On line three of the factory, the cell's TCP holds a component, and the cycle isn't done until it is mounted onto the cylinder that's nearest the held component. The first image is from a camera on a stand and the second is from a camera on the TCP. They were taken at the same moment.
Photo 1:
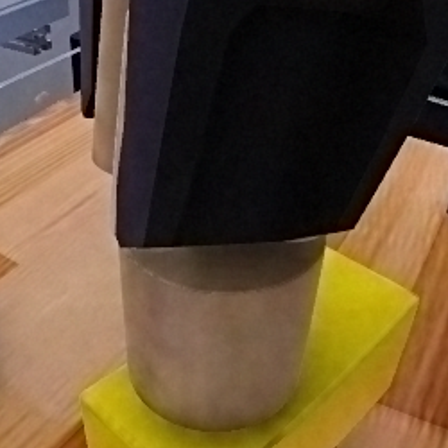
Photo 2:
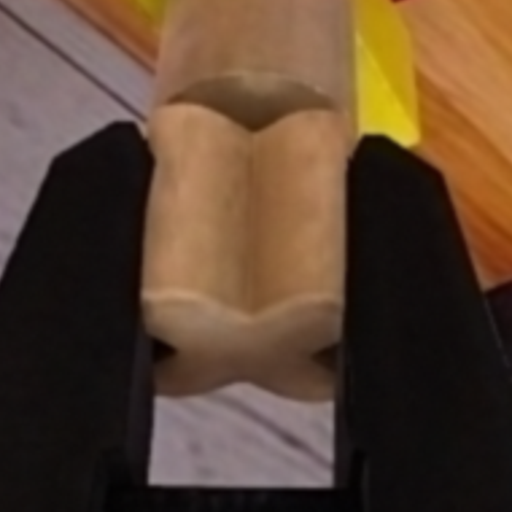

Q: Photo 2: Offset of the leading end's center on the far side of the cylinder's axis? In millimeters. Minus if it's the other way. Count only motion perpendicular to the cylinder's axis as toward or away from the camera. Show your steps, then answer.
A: Photo 2: leading end at (250, 168), cylinder at (252, 149)
Photo 1: leading end at (201, 187), cylinder at (222, 221)
Let g be the gap along the axis, d the offset away from photo 2's camera, and s the offset to the right in photo 2
s ≈ -0.1 mm
In photo 2 it looks 2.3 mm out along the axis: 0.74 g + 0.67 d = 2.3
In photo 1 it looks -2.9 mm across the axis (right is positive): 0.94 d - 0.33 s = -2.9
Solving: g = 5.9 mm, d = -3.1 mm
Answer: -3.1
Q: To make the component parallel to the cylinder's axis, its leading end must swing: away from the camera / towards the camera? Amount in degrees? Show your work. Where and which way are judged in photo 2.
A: Leading end at (250, 168)
20 mm back along its center line: (245, 313)
If it were straight, that would be at (243, 301)
The difference has a component of 13.0 px away from the camera
At about 5.12 px/mm, that's 13.0 / 5.12 = 2.5 mm
Its rear end leans asin(2.5 / 20) = 7° that way, so its leading end points towards the camera
Answer: Away, 7 degrees
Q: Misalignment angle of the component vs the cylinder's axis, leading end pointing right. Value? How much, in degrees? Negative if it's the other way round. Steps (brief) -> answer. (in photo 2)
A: Leading end at (250, 168)
20 mm back along its center line: (245, 313)
If it were straight, that would be at (243, 301)
The difference has a component of 2.8 px right
At about 8.74 px/mm, that's 2.8 / 8.74 = 0.3 mm
Its rear end leans asin(0.3 / 20) = 1° that way, so its leading end points left
Answer: -1
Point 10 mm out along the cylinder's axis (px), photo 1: (225, 157)
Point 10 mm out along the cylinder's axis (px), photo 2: (249, 208)
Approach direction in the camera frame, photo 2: [0.01, -0.65, 0.76]
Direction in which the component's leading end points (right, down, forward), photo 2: [0.01, -0.74, 0.67]
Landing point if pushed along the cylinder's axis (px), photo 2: (252, 133)
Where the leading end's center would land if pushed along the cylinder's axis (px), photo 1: (200, 225)
